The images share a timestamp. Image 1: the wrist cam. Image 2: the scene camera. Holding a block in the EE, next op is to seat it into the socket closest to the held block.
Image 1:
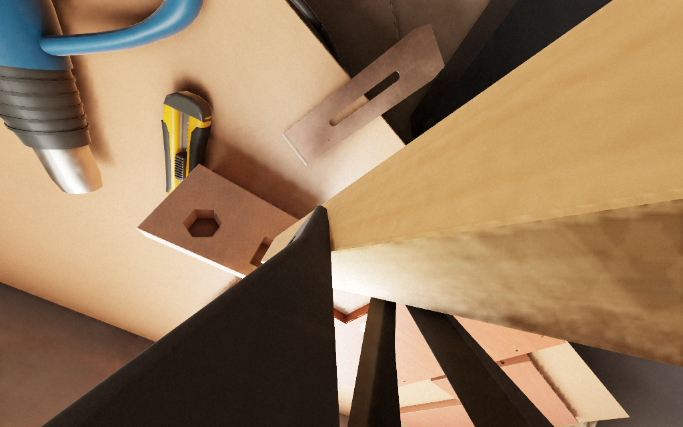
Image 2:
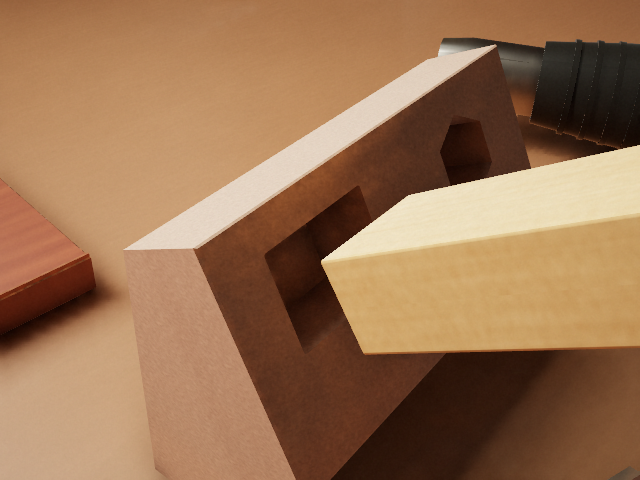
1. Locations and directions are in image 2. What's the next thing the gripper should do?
Swing the block's back end 6° toward the bottom of the picture and 4° away from the viewer, pivoting on its leading end. Shift the block 5 mm away from the viewer. Then push it straight in.
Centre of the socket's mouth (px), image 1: (276, 258)
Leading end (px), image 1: (285, 258)
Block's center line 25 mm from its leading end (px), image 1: (292, 257)
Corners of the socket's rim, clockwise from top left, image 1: (265, 236), (300, 254), (287, 280), (249, 263)
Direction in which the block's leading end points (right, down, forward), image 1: [-0.45, 0.22, 0.87]
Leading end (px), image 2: (386, 271)
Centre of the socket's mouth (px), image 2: (333, 266)
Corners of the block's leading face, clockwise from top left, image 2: (318, 261), (408, 194), (445, 280), (363, 355)
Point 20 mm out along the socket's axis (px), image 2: (387, 266)
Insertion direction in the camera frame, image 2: [-0.72, 0.02, 0.70]
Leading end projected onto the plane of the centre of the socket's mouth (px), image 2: (320, 271)
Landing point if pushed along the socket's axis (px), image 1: (280, 261)

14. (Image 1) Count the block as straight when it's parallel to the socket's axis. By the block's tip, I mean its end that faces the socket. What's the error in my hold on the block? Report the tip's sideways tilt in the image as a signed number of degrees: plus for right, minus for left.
2°

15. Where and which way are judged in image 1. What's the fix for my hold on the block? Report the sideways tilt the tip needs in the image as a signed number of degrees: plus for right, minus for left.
-2°
